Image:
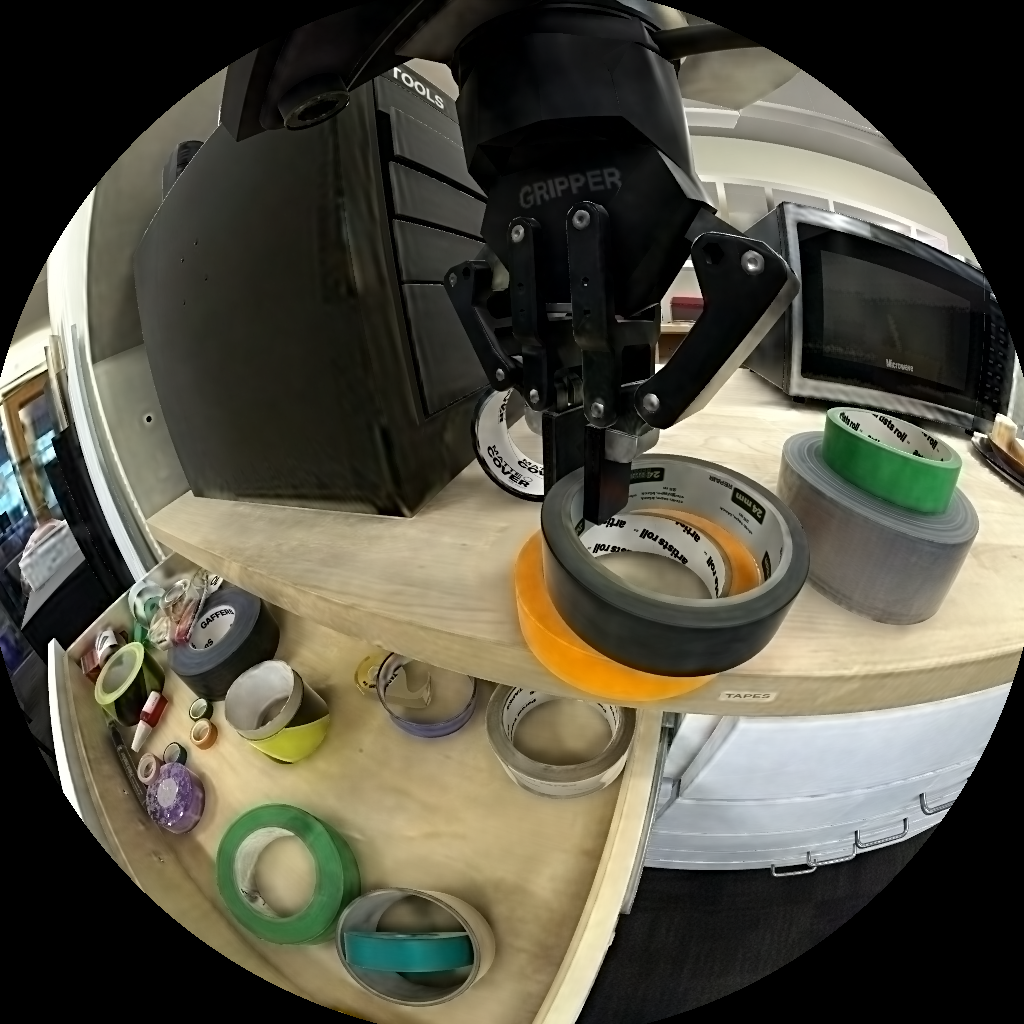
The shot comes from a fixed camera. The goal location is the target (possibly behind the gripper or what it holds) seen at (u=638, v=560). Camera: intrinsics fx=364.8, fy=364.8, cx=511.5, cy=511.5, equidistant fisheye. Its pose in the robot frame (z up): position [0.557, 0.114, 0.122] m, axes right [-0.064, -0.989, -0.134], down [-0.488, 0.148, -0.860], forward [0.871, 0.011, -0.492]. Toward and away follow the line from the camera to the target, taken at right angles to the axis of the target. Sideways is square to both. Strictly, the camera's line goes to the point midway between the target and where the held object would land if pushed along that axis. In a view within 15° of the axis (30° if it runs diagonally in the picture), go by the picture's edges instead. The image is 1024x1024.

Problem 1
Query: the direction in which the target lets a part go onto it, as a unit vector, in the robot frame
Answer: [0.00, 0.00, -1.00]

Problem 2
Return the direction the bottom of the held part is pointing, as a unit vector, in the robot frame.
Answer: [0.07, 0.04, -1.00]

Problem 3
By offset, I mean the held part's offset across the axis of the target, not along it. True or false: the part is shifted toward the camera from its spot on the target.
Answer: True

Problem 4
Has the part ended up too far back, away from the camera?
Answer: No

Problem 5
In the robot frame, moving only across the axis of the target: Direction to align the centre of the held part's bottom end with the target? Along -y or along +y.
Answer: +y

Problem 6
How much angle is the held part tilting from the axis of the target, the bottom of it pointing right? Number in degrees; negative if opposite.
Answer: -4

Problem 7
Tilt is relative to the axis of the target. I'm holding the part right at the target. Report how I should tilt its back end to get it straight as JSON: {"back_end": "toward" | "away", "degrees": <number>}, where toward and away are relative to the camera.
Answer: {"back_end": "away", "degrees": 3}

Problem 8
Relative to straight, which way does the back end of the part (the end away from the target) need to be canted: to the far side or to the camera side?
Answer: Far side

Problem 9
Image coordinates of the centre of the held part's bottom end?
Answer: (669, 567)

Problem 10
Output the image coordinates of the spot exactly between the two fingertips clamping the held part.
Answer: (583, 500)

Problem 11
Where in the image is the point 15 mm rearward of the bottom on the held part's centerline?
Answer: (676, 535)

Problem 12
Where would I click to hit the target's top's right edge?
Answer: (759, 571)

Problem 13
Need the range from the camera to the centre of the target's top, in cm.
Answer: 15.7 cm

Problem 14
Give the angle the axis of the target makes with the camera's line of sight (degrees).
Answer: 52

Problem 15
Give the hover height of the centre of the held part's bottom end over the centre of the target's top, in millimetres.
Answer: 9.3

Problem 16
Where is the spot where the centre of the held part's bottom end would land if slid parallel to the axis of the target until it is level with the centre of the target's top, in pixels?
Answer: (666, 585)
